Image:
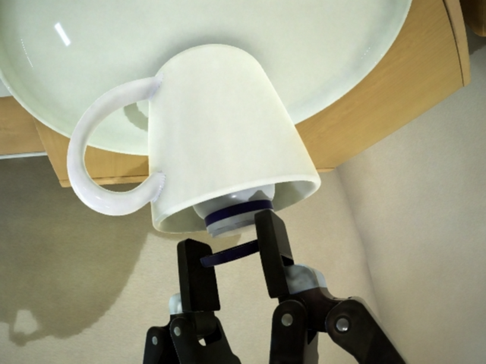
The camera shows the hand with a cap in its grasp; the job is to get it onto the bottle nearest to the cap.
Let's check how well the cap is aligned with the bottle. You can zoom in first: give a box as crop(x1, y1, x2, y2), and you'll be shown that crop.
crop(180, 190, 320, 330)
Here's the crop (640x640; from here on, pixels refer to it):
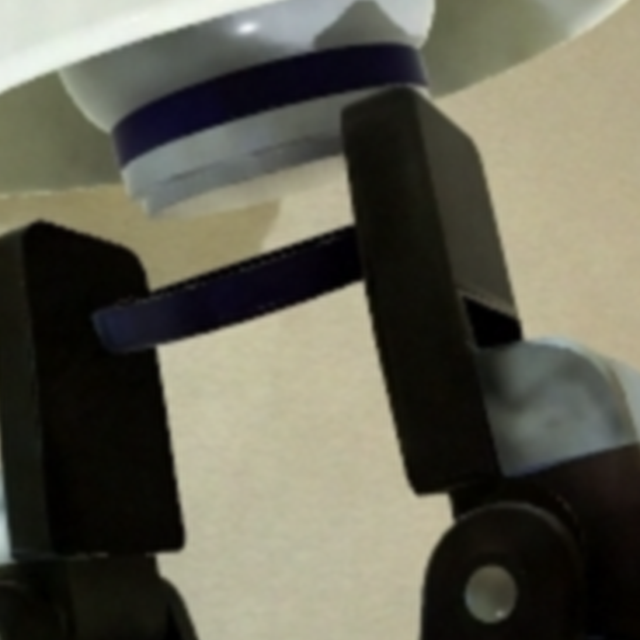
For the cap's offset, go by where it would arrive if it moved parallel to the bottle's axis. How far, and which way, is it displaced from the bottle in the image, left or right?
5 mm left
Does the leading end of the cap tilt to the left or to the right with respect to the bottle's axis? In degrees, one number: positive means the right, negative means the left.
-4
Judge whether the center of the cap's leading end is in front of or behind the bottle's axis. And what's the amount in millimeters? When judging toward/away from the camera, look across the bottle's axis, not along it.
Can't tell exactly from this view: somewhere between 22 mm in front and 4 mm in front. A closer look or another angle would help.
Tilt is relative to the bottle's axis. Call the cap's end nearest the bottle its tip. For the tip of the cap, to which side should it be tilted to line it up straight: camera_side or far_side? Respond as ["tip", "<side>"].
["tip", "far_side"]
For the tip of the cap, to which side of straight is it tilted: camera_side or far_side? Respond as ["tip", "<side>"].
["tip", "camera_side"]
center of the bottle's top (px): (289, 184)
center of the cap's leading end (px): (264, 256)
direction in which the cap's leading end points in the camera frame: [-0.32, -0.92, 0.23]
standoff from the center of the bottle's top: 8 mm
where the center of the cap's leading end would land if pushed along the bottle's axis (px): (245, 188)
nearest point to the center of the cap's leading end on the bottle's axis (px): (307, 247)
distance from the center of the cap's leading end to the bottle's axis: 11 mm
